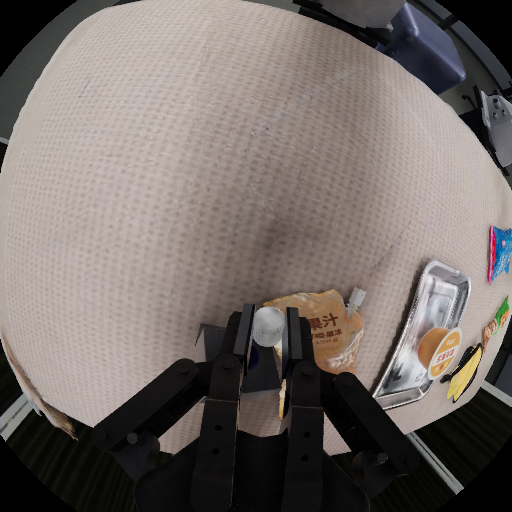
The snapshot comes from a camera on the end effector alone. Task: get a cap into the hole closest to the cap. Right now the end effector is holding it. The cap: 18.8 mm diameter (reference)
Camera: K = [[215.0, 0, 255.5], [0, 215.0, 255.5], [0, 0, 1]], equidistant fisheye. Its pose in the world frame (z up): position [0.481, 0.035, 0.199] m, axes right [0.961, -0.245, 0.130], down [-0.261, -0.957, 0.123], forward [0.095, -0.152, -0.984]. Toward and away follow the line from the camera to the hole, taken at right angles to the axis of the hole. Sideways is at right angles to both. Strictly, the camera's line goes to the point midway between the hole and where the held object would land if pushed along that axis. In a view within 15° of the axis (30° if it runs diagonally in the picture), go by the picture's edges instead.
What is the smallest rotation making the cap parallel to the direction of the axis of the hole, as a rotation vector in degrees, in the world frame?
[4, 11, -18]
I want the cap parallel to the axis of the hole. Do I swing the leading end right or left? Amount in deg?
Left, 16°
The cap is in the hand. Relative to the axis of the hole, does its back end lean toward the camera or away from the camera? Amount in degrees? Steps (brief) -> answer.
Leading end at (267, 334)
20 mm back along its center line: (269, 318)
If it were straight, that would be at (281, 319)
The difference has a component of 6.0 px toward the camera
At about 1.24 px/mm, that's 6.0 / 1.24 = 4.8 mm
Its back end leans asin(4.8 / 20) = 14° that way, so its leading end points away from the camera
Answer: Toward, 14°
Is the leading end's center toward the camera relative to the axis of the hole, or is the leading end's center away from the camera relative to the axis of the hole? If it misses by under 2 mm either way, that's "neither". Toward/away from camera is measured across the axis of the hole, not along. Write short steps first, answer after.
Leading end at (267, 334), hole at (244, 354)
Gap along the axis ≈ 14.1 mm
Pushed straight in, it lands at (258, 343)
Its miss has a component of 17.6 px away from the camera
Scale that way ≈ 1.21 px/mm
Offset = 17.6 / 1.21 = 14.5 mm
Answer: Away
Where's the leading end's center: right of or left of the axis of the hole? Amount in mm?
Right, 1.2 mm
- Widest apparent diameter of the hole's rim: 29 px
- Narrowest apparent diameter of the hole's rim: 25 px
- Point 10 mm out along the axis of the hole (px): (250, 349)
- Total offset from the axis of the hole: 14.6 mm
